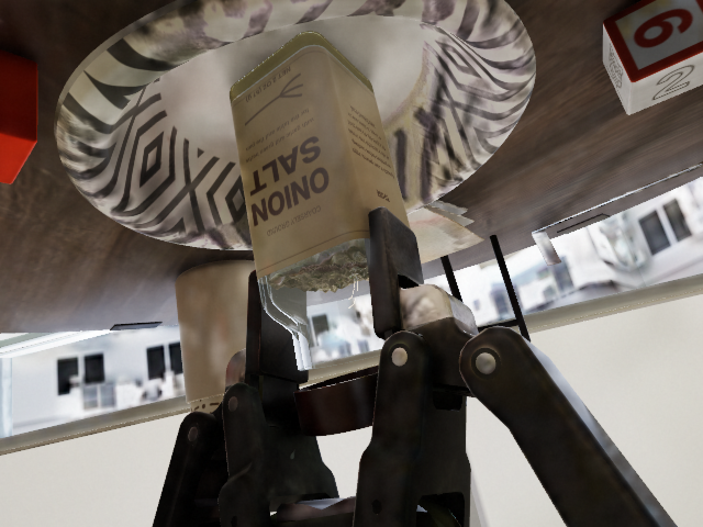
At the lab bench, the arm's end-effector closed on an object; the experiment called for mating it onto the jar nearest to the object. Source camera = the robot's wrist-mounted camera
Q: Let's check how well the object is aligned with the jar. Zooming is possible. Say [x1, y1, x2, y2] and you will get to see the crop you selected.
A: [210, 240, 460, 490]
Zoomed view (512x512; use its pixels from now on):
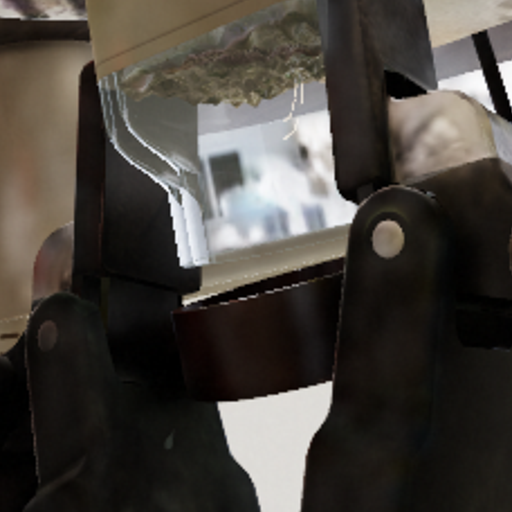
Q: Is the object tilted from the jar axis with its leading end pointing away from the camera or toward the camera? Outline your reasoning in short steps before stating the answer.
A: If it were straight, the object would be seen about 89° from end-on
It's seen about 93° from end-on
Its tail end leans 93 - 89 = 4° away from the camera, so its leading end points toward the camera
So: Toward
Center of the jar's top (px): (306, 239)
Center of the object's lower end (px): (312, 271)
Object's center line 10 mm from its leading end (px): (330, 338)
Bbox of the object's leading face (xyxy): [171, 232, 452, 313]
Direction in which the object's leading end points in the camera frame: [-0.26, -0.94, 0.20]
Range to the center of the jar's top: 13.2 cm
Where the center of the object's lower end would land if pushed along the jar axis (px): (305, 240)
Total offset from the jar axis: 1.6 mm
